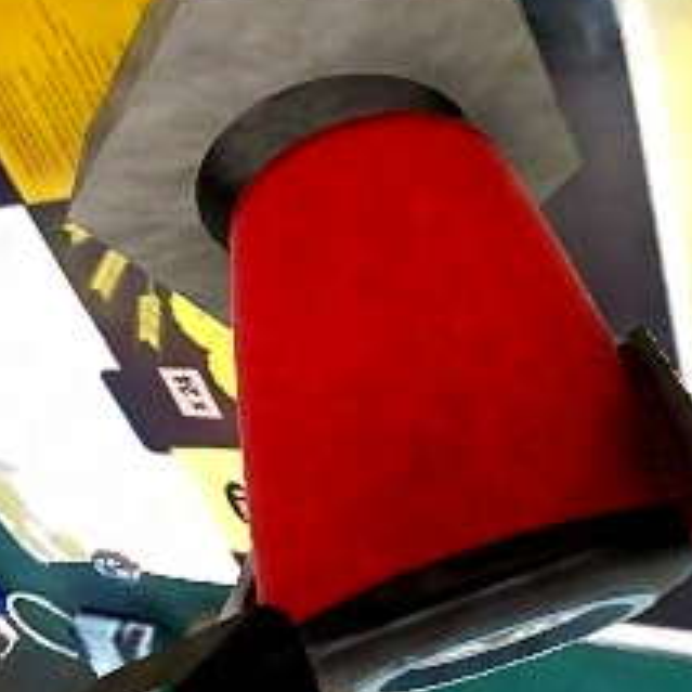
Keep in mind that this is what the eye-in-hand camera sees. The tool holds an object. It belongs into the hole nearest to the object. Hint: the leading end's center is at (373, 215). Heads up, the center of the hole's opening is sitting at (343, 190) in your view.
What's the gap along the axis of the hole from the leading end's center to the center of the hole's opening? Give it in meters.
0.0100 m
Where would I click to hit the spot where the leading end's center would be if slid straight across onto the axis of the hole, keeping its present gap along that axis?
(349, 218)
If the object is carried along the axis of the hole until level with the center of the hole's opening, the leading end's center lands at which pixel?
(365, 187)
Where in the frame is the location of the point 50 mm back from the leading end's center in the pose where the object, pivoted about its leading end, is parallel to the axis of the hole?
(422, 403)
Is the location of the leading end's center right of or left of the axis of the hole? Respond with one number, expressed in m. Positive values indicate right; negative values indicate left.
0.0062
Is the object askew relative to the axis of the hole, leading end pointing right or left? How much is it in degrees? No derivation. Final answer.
left, 2°
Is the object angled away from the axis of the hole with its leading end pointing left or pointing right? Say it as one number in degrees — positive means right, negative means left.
-2
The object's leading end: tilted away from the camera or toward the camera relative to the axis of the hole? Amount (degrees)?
toward, 2°
